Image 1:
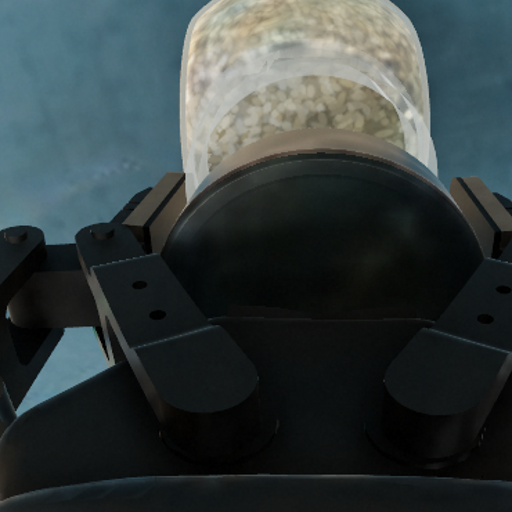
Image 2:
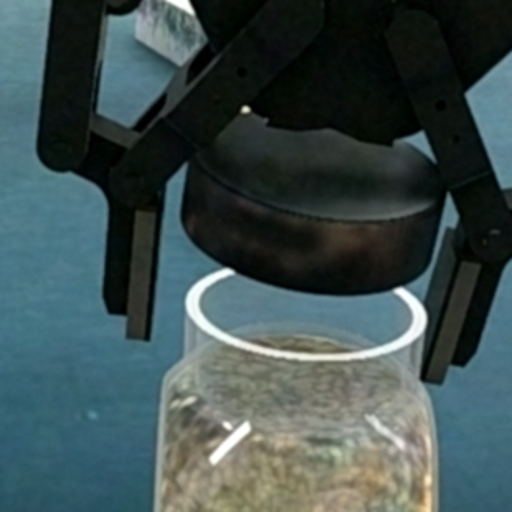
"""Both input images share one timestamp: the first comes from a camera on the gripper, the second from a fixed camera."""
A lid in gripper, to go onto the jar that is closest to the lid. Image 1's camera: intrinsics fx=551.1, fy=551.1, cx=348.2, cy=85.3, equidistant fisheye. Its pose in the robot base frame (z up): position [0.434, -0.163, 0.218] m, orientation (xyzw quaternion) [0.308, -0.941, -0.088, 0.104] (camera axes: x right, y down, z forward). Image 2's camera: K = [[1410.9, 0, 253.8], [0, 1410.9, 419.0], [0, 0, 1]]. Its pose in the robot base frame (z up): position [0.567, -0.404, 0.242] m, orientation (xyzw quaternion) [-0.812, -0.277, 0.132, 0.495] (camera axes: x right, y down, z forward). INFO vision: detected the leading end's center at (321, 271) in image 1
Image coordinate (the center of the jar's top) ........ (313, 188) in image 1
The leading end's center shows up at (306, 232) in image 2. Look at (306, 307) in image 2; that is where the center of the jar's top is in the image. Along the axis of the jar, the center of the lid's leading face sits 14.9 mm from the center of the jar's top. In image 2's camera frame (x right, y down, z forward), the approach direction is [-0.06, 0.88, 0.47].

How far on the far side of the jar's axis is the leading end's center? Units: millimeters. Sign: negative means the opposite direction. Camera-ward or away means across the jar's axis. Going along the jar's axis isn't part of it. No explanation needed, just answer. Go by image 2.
13.7
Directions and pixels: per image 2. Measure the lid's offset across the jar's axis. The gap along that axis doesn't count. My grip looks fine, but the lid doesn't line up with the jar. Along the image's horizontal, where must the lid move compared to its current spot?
To the right of it.
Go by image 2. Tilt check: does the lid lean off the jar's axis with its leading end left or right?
left
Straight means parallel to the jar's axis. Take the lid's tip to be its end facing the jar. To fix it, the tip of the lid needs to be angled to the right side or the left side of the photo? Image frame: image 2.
It needs to be angled to the right side.
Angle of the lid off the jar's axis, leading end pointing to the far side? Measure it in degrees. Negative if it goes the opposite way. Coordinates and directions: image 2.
6.0
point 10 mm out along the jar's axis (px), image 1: (317, 206)
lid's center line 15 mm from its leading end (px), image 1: (322, 304)
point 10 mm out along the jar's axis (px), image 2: (309, 270)
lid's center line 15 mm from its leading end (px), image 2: (316, 178)
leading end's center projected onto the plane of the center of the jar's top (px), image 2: (302, 286)
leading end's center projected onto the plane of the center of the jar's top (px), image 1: (315, 239)
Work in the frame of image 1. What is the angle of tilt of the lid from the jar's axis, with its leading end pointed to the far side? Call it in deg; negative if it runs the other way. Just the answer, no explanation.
7.2
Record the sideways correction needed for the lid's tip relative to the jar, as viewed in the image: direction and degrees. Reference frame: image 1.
Left, 4.1°
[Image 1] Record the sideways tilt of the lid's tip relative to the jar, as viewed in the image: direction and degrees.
Right, 4.1°
